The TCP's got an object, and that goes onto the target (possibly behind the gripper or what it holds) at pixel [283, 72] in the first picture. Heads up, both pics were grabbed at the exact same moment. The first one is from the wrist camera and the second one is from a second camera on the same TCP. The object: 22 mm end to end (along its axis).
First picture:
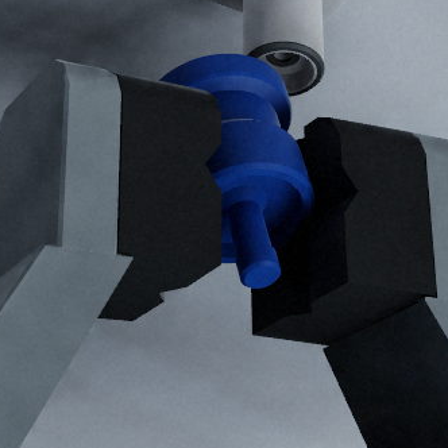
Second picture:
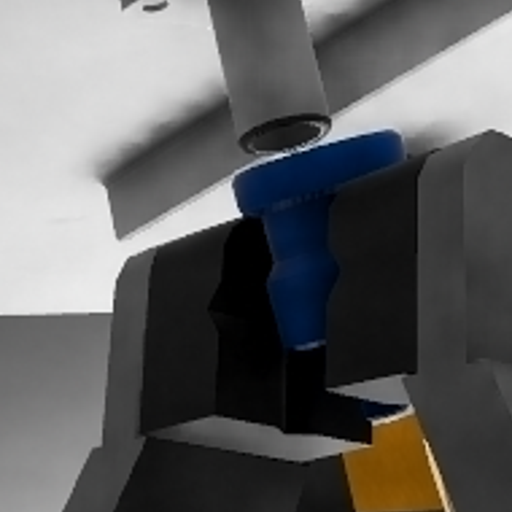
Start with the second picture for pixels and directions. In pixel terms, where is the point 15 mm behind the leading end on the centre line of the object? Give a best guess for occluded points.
[364, 329]

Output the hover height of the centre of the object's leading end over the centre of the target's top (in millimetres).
4.0 mm

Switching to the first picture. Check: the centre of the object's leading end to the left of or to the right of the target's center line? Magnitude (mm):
Left, 6.9 mm

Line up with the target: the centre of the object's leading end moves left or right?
Right

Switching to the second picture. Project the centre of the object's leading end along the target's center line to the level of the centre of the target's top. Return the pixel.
[303, 109]

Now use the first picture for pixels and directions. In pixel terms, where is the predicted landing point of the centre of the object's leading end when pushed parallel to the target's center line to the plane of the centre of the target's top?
[214, 74]

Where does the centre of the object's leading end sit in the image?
[213, 105]

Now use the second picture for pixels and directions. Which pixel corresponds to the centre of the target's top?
[286, 138]

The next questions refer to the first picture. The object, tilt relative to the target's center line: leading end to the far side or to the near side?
Far side

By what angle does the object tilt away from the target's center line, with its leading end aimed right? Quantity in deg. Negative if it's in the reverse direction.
-12.2

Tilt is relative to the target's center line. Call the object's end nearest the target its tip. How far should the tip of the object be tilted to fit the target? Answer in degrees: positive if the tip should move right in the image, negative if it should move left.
+12.2°

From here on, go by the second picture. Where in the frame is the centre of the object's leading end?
[314, 153]

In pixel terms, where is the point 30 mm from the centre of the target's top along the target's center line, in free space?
[367, 481]

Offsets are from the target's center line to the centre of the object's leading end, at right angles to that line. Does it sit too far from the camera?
No.

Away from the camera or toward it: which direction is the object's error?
Toward the camera.
